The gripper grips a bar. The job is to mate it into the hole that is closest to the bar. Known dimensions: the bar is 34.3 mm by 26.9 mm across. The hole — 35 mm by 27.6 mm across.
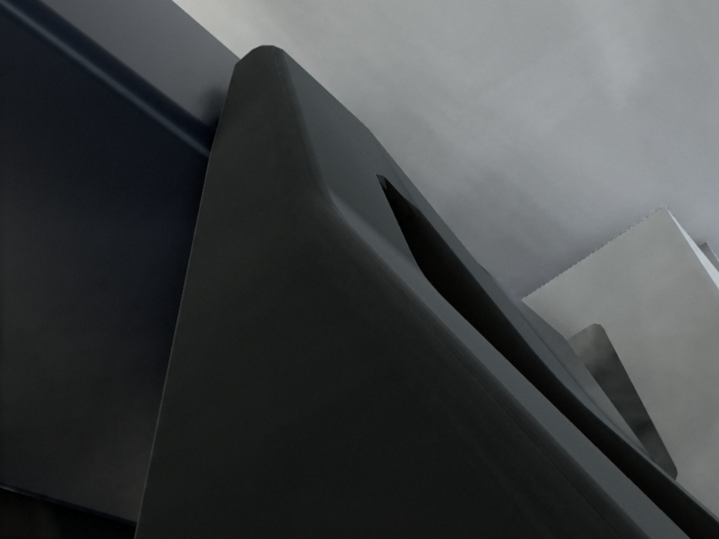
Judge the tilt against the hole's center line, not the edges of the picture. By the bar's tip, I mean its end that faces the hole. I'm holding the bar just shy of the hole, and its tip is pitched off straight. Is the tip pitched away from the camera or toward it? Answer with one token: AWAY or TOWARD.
AWAY
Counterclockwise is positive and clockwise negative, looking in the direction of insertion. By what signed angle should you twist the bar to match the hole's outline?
-8.9°
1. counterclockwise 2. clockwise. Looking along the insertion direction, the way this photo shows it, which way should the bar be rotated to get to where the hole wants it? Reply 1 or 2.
2
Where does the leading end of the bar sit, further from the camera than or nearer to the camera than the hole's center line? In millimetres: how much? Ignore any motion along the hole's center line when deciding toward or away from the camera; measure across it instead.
Nearer, 1.7 mm
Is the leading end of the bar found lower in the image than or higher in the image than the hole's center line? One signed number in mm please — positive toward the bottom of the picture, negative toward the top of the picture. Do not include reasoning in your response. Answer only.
4.0
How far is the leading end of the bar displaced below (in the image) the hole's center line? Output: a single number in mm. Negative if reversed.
4.0
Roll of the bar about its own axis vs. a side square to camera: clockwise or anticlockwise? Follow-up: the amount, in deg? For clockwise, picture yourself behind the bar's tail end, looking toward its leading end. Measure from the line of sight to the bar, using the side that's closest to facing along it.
Clockwise, 27.1 degrees
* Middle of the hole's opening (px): (536, 453)
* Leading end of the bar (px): (517, 474)
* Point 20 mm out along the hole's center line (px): (466, 412)
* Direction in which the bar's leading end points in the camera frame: [0.55, 0.43, 0.71]
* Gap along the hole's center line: 4.7 mm
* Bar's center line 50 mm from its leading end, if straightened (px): (288, 351)
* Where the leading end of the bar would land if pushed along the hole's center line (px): (532, 482)
